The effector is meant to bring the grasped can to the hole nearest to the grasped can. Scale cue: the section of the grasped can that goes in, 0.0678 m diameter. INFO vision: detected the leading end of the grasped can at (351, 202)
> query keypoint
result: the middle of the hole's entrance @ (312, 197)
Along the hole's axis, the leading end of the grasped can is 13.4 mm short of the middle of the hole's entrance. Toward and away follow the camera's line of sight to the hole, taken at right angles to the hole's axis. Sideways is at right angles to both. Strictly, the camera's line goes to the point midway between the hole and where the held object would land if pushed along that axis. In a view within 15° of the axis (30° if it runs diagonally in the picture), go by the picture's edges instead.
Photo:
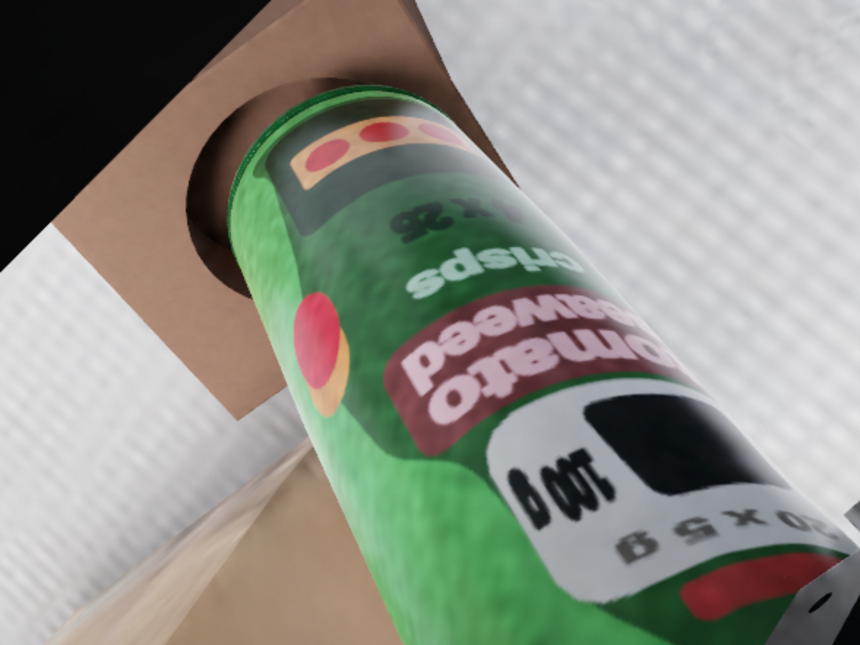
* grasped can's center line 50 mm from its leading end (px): (413, 297)
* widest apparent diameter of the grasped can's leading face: 255 px
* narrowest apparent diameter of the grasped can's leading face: 215 px
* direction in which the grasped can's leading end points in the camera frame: [-0.25, -0.41, 0.88]
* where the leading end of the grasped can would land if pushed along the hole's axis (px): (338, 181)
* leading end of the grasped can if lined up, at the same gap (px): (324, 218)
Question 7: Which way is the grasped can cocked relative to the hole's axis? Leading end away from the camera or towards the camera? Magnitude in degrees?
0 degrees
